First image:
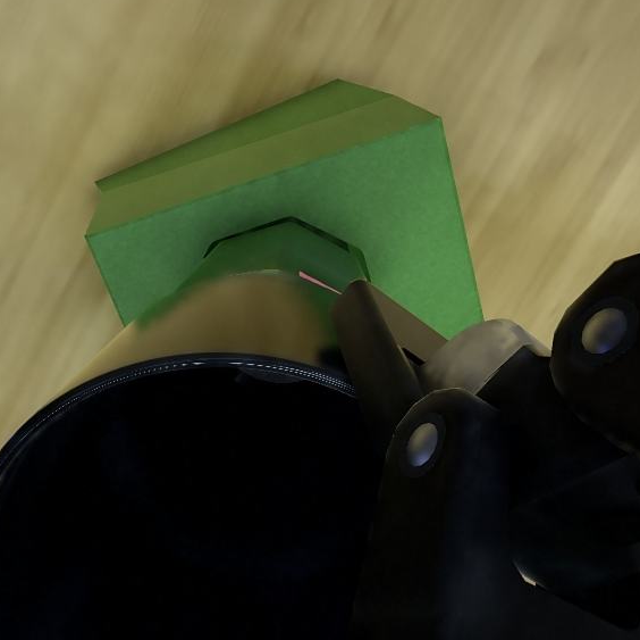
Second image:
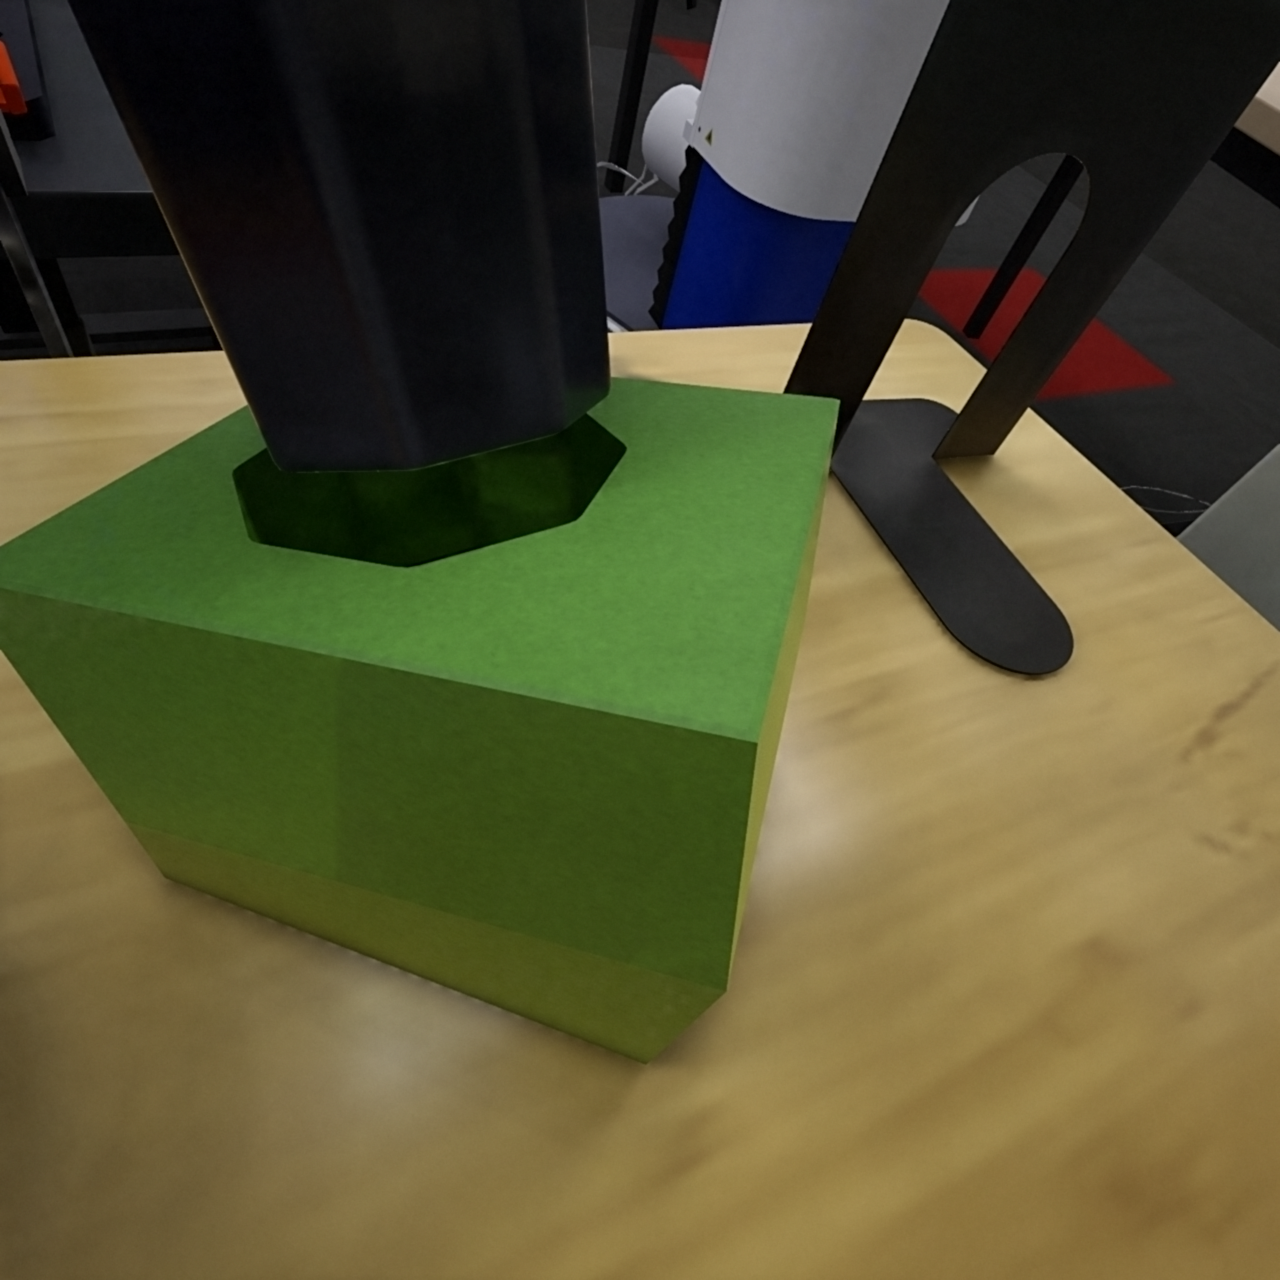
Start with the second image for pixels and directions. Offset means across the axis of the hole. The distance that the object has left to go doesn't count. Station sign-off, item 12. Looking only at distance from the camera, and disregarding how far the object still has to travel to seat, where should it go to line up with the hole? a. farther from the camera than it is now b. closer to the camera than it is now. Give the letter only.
b

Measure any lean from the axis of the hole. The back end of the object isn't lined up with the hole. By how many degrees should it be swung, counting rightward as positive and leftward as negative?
+3.4°

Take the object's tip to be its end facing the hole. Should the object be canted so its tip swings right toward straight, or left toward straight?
Left

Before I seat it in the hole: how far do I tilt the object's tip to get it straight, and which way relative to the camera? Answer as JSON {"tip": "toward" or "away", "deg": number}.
{"tip": "away", "deg": 10.1}

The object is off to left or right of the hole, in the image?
Right

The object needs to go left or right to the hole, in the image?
Left
